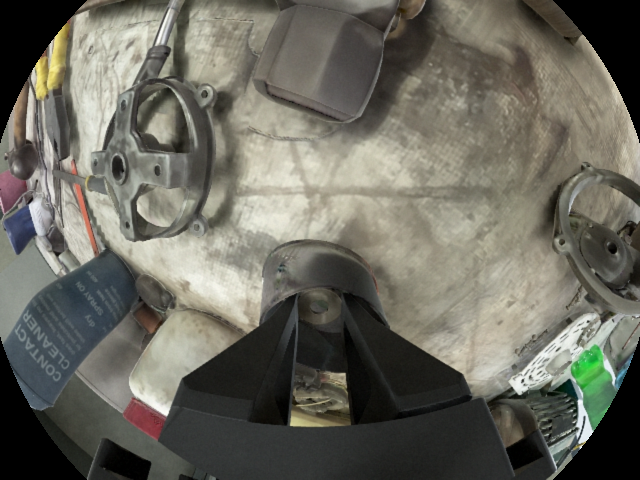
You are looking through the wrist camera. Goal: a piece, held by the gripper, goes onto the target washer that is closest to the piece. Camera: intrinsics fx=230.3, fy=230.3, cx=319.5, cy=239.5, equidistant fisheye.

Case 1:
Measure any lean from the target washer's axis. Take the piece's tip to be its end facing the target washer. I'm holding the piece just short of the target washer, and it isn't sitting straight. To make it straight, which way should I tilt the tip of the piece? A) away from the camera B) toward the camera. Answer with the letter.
B
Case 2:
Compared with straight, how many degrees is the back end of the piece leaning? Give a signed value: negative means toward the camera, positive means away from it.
-9°
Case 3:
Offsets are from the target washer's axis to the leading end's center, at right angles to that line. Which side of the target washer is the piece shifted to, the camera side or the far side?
The camera side, 12 mm.
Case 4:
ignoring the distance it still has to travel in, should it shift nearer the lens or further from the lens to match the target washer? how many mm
further from the lens, 12 mm
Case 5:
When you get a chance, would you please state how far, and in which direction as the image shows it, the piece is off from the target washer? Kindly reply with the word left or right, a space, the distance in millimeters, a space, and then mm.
left 6 mm
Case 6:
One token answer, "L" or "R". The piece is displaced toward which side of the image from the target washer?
L
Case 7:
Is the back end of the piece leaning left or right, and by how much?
Right, 9°
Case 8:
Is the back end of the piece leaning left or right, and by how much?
Right, 9°
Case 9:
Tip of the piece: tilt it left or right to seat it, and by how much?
Right by 9°
